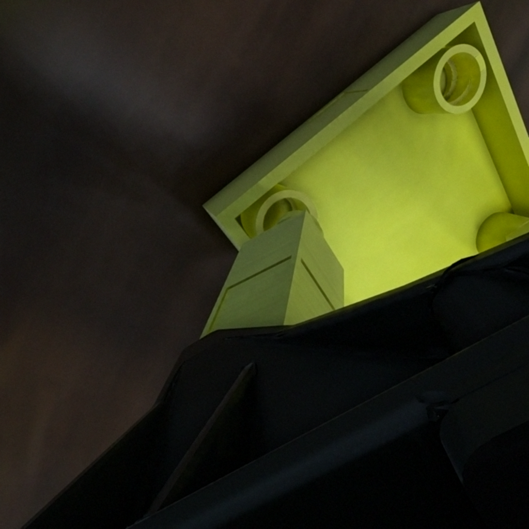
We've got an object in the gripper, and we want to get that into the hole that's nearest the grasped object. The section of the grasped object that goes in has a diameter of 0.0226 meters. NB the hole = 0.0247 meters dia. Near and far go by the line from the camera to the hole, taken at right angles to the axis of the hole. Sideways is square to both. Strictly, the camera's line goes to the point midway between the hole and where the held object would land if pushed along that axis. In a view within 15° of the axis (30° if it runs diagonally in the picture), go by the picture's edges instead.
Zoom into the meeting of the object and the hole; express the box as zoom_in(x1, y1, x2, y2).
zoom_in(210, 90, 510, 390)
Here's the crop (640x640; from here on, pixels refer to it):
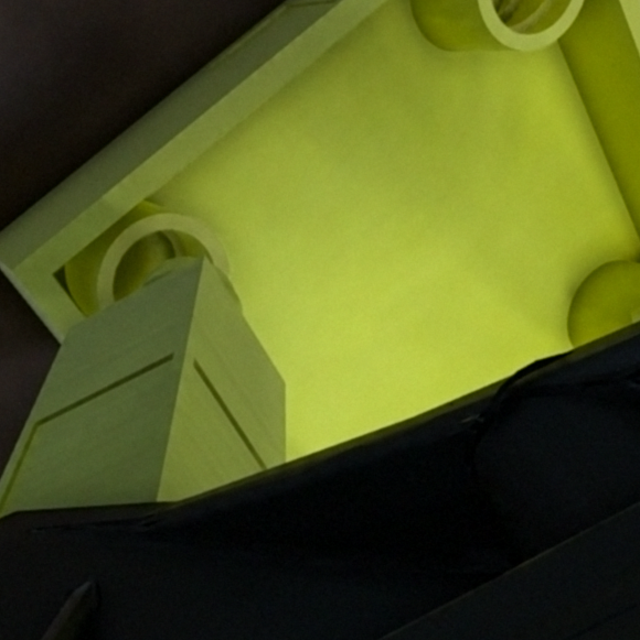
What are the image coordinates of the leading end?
(187, 300)
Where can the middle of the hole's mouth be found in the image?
(165, 284)
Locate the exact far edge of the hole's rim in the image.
(208, 308)
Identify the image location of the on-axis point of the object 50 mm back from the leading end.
(161, 421)
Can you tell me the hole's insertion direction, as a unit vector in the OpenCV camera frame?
[-0.33, -0.29, 0.90]
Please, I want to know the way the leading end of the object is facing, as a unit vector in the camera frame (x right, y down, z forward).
[0.15, -0.47, 0.87]
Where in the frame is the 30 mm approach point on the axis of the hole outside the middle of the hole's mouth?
(222, 316)
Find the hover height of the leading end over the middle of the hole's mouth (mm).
13 mm
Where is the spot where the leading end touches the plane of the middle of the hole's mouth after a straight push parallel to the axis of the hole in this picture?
(165, 288)
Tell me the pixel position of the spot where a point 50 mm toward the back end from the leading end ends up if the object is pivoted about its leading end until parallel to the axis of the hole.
(307, 366)
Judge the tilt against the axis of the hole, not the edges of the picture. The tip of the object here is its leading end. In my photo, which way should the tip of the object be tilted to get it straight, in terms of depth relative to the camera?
Toward the camera
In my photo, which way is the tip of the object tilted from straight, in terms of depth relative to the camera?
Away from the camera
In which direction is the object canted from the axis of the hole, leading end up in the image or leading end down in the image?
up
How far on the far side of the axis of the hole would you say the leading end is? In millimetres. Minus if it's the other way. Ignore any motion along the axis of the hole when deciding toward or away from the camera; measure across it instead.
0
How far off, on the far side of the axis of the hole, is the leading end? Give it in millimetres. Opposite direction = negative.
0
